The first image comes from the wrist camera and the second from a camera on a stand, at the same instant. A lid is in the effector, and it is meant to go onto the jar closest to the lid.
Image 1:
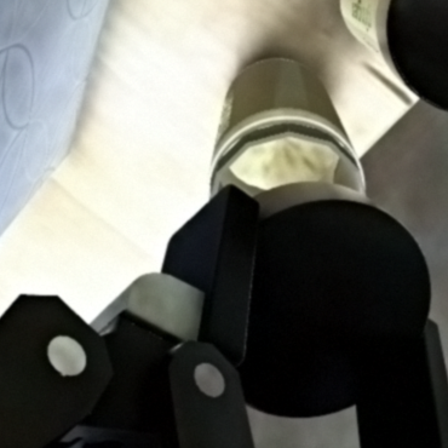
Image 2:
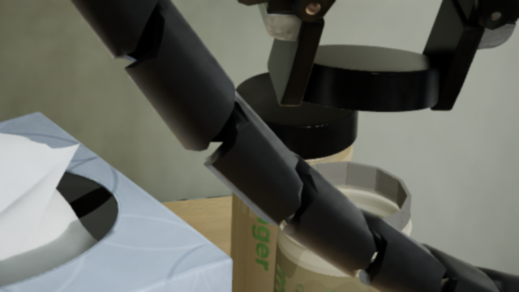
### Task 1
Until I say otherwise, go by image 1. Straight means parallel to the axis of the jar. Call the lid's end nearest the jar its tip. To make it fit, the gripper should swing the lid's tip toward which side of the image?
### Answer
Right
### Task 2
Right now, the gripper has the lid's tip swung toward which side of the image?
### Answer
Left
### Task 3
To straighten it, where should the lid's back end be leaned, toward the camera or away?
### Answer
It should be leaned away from the camera.
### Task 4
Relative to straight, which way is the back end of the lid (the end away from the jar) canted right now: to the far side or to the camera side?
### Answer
Camera side
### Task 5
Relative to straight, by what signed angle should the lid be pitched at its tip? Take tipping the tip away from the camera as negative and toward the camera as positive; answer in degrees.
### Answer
+5°
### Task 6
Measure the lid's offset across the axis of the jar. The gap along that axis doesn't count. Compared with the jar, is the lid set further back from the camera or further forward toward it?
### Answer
Further back
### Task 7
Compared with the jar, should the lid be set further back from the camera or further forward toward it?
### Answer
Further forward
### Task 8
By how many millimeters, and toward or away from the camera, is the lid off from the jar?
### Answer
2.9 mm away from the camera.
